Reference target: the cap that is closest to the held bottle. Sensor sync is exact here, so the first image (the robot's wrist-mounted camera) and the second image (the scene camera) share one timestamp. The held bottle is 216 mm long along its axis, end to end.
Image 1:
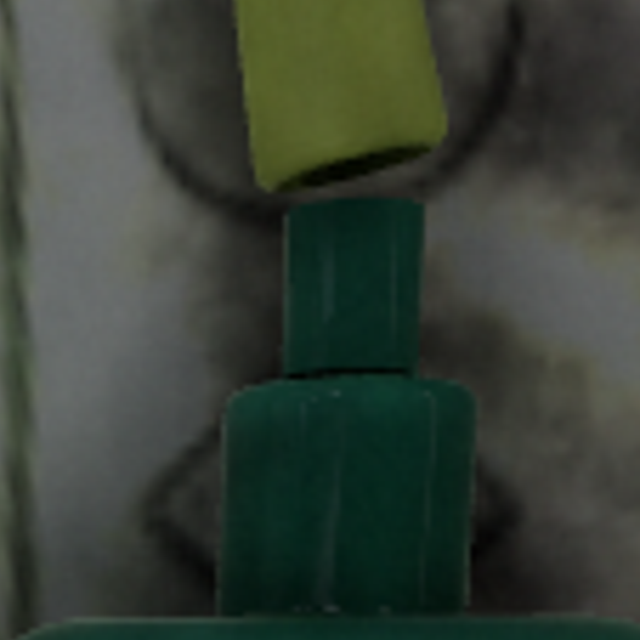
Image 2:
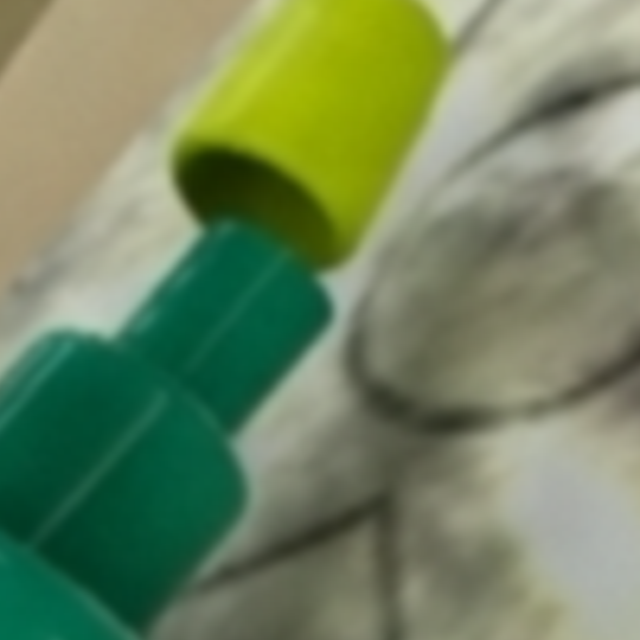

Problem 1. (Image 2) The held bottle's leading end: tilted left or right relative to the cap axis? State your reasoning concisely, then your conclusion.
Leading end at [272, 272]
10 mm back along its center line: [160, 403]
If it were straight, that would be at [187, 408]
The difference has a component of 24.5 px left
At about 18.47 px/mm, that's 24.5 / 18.47 = 1.3 mm
Its rear end leans asin(1.3 / 10) = 7° that way, so its leading end points right
Answer: Right
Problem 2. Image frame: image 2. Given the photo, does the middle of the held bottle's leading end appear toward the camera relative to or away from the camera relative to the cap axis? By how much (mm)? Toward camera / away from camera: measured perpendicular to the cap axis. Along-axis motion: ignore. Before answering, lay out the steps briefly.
Image 2: leading end at [272, 272], cap at [256, 209]
Image 1: leading end at [355, 210], cap at [352, 167]
Let g be the gap along the axis, d the offset away from image 2's camera, and s the offset to the right in image 2
s ≈ 2.6 mm
In image 2 it looks 2.5 mm out along the axis: 0.86 g + 0.51 d = 2.5
In image 1 it looks -0.3 mm across the axis (right is positive): -0.95 d + 0.32 s = -0.3
Solving: g = 2.2 mm, d = 1.2 mm
Answer: Away, 1.2 mm
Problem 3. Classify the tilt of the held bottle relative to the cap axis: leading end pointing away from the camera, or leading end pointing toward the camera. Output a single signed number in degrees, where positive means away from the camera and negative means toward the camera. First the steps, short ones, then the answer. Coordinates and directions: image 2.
If it were straight, the held bottle would be seen about 60° from end-on
It's seen about 70° from end-on
Its rear end leans 70 - 60 = 10° away from the camera, so its leading end points toward the camera
Answer: -10
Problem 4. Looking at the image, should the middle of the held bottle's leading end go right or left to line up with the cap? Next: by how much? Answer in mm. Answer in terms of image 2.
Left, 2.6 mm
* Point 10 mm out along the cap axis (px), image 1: [380, 333]
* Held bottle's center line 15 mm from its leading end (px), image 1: [347, 455]
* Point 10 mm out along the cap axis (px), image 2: [170, 343]
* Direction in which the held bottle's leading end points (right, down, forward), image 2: [0.64, -0.72, 0.27]
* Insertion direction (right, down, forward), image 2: [0.51, -0.74, 0.44]
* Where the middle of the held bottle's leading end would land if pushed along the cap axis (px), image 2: [290, 243]
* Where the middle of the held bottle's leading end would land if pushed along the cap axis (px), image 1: [349, 174]
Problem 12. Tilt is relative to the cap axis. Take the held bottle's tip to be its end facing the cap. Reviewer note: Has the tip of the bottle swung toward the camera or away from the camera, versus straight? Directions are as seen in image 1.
The tip has swung 4° away from the camera.
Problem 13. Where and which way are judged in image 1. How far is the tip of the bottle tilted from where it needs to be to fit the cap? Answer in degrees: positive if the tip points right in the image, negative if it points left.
+12°
